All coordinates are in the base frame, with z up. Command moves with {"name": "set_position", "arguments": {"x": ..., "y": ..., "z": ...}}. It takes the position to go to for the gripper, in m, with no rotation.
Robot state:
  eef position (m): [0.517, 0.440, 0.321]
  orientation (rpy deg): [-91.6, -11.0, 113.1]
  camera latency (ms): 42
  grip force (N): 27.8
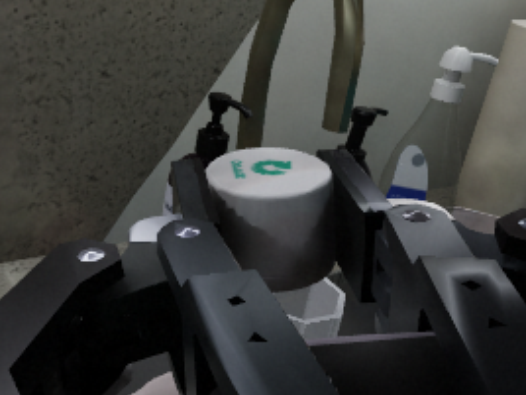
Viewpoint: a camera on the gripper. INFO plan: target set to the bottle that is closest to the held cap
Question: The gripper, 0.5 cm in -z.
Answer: {"name": "set_position", "arguments": {"x": 0.517, "y": 0.440, "z": 0.316}}

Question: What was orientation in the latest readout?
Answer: [-91.6, -11.0, 113.1]
